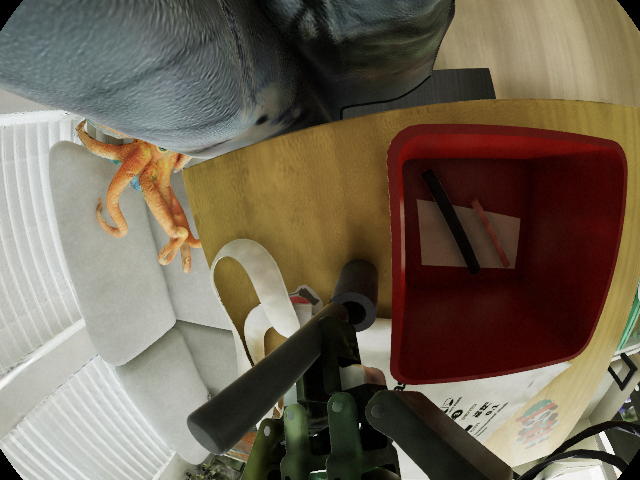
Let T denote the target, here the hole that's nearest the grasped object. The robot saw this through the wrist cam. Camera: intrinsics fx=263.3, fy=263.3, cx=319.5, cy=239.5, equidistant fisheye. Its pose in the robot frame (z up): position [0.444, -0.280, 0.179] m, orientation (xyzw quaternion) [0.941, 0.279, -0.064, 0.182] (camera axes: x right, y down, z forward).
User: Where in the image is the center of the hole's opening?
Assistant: (351, 313)
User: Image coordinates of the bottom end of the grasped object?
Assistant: (337, 313)
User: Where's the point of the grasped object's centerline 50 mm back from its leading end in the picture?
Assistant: (294, 356)
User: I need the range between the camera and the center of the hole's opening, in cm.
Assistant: 17.3 cm
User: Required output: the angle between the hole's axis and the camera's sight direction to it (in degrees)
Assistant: 34 degrees
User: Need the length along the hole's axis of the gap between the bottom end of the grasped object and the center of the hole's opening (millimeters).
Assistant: 15 mm
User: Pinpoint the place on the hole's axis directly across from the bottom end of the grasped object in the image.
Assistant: (348, 326)
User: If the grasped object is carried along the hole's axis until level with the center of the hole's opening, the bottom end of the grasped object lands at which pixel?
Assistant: (341, 300)
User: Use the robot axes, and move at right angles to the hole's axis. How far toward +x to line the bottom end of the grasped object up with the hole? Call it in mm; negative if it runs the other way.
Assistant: 11
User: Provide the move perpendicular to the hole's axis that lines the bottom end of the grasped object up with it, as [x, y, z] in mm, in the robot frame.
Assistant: [10.9, -3.7, 0.0]
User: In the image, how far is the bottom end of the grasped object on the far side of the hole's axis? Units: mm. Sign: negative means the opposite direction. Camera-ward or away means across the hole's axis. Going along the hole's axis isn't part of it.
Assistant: -7
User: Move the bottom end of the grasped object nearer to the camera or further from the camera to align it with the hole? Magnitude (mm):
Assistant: further, 7 mm
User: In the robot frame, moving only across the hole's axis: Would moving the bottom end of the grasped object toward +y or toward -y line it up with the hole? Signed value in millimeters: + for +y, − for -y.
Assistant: -4
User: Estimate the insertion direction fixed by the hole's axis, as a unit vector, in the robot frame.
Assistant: [0.00, 0.00, -1.00]
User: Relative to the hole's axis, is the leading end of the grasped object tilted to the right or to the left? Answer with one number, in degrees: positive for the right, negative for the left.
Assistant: 13
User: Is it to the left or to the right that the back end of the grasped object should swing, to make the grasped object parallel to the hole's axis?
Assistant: right
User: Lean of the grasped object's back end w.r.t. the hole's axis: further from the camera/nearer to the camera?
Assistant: nearer
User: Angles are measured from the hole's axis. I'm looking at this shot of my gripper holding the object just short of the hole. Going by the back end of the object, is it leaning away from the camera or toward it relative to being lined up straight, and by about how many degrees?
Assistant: Toward the camera, 7°
